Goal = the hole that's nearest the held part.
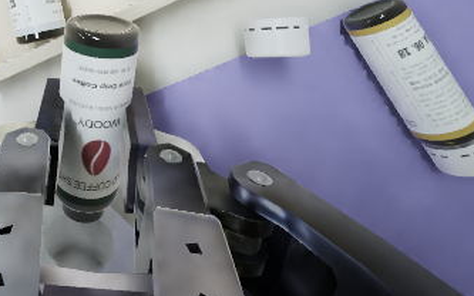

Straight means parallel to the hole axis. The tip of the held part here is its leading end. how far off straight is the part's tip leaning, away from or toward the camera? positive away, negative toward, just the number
+2°

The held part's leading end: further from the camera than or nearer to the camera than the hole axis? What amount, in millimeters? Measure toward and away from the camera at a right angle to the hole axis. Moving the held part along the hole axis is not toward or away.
further, 6 mm

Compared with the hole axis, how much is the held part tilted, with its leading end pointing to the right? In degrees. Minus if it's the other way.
0

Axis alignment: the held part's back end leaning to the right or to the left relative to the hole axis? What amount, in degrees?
0°

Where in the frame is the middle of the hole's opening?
(79, 239)

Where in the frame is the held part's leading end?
(83, 204)

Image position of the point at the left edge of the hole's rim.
(44, 233)

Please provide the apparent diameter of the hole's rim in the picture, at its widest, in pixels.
71 px

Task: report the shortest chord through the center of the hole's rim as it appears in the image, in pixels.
58 px

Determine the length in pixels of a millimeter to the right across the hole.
2.8

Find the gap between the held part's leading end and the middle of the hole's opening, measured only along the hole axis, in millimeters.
9 mm

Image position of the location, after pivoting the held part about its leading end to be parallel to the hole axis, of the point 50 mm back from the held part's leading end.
(97, 79)

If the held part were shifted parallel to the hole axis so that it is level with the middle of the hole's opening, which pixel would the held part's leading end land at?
(80, 225)

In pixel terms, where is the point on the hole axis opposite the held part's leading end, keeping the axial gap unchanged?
(81, 218)

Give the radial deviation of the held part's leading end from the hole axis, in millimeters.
6 mm
